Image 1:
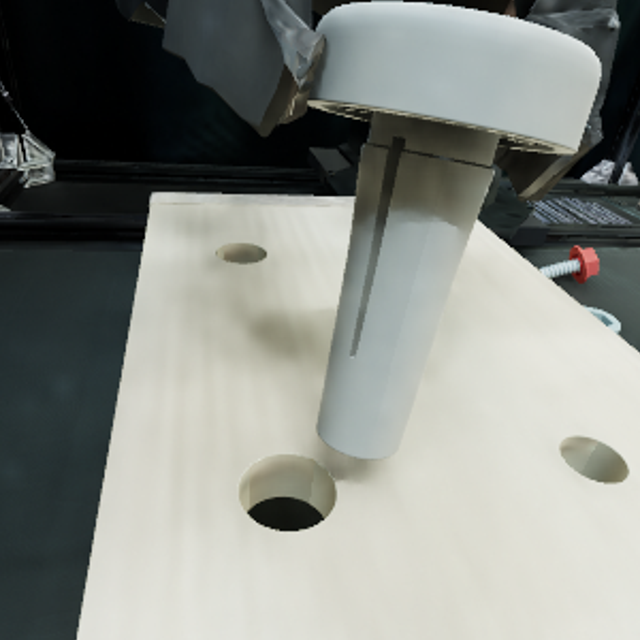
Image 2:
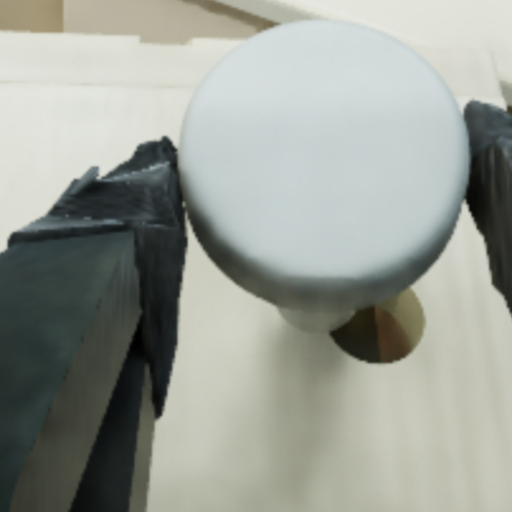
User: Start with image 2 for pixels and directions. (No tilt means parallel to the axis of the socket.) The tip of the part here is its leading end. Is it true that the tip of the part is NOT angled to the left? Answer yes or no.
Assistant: yes

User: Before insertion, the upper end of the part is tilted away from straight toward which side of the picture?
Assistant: Left

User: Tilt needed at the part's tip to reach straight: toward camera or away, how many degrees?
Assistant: Toward, 13°

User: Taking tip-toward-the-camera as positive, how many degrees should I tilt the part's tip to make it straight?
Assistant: 13 degrees

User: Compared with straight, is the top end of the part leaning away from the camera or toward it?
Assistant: Toward

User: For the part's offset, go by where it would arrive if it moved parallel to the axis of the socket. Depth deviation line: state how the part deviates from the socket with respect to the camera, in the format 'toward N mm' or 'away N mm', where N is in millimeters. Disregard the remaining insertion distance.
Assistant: toward 5 mm

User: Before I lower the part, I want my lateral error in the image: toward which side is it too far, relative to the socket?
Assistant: The left.
